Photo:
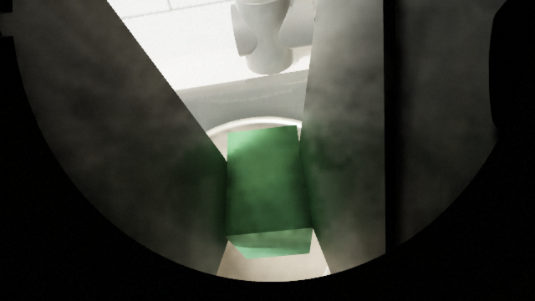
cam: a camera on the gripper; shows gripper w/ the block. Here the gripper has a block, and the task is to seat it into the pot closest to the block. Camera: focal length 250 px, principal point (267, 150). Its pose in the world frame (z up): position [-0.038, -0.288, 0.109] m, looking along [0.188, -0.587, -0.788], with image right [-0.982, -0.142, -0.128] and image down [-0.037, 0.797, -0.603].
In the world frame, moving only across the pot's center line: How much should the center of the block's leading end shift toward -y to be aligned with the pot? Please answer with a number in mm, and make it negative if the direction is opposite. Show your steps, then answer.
Move to the right ≈ -8.7 mm, along [-0.90, -0.44, 0.00]
Move further from the camera ≈ 11.4 mm, along [0.44, -0.90, 0.00]
y: -8.7 × -0.44 + 11.4 × -0.9 = -6.4 mm
Answer: 6.4
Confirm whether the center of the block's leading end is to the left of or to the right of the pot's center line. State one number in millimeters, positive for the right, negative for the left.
8.7
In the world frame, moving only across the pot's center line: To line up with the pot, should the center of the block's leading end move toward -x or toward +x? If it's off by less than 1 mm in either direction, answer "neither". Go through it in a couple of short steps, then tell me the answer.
Move to the right ≈ -8.7 mm, along [-0.90, -0.44, 0.00]
Move further from the camera ≈ 11.4 mm, along [0.44, -0.90, 0.00]
x: -8.7 × -0.9 + 11.4 × 0.44 = 12.8 mm
Answer: +x
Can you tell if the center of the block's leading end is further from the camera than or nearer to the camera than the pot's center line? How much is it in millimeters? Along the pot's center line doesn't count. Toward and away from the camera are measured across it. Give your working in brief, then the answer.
Leading end at (274, 211), pot at (252, 203)
Gap along the axis ≈ 6.8 mm
Pushed straight in, it lands at (275, 217)
Its miss has a component of 21.6 px nearer to the camera
Scale that way ≈ 1.89 px/mm
Offset = 21.6 / 1.89 = 11.4 mm
Answer: 11.4 mm nearer
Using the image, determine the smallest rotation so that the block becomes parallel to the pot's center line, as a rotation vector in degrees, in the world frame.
[4, 2, 0]
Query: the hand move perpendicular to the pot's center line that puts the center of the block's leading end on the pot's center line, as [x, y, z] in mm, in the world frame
[12.8, -6.4, 0.0]
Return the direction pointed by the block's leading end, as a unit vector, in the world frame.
[0.03, -0.07, -1.00]
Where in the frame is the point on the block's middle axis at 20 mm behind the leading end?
(269, 194)
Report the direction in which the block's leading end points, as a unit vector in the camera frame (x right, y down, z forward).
[0.11, 0.54, 0.83]
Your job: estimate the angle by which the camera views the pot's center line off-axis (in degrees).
28
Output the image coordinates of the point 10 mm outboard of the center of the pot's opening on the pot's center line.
(248, 193)
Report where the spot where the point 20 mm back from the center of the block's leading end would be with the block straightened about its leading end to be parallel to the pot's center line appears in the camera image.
(268, 190)
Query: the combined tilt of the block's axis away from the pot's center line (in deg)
4
